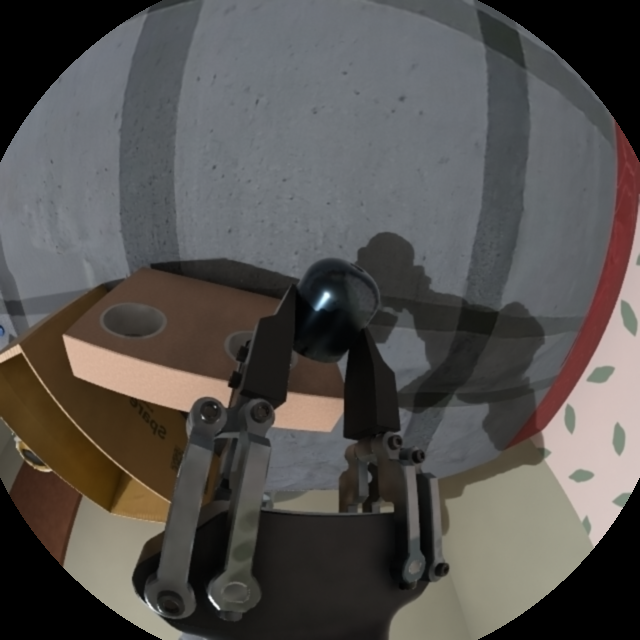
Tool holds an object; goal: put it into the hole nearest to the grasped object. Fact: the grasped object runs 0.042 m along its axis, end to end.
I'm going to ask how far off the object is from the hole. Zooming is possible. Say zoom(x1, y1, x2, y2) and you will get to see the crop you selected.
zoom(170, 220, 420, 470)
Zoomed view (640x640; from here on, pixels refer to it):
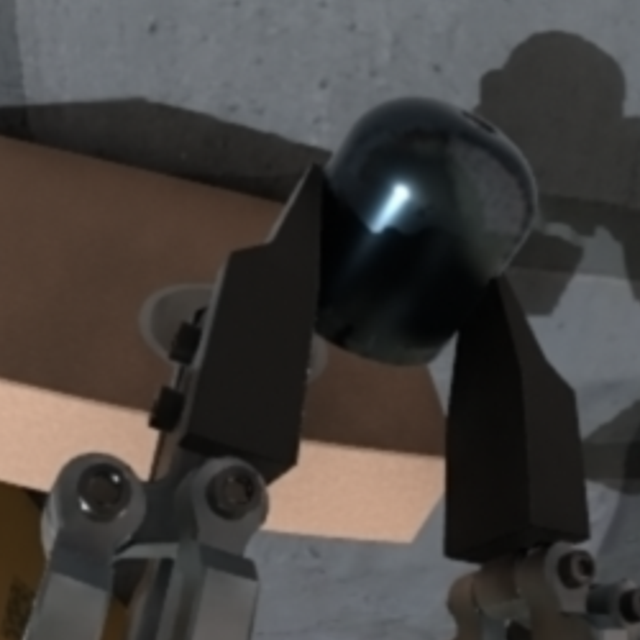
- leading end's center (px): (358, 304)
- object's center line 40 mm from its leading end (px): (474, 130)
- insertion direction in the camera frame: [-0.34, 0.84, 0.42]
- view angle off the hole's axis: 54°
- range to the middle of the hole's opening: 13.9 cm
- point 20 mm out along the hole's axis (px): (256, 255)
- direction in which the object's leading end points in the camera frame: [-0.50, 0.76, 0.43]
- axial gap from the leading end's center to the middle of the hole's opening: 21.7 mm
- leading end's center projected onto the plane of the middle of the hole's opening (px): (325, 387)

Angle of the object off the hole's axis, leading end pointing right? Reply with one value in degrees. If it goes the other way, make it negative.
-10

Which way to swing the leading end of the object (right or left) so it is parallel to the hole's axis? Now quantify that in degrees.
right, 10°

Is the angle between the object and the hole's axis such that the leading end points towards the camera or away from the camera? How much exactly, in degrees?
away, 2°

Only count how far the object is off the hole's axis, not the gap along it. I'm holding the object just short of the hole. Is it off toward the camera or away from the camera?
It's off toward the camera.

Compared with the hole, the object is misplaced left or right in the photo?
Right

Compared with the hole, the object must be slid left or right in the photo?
Left
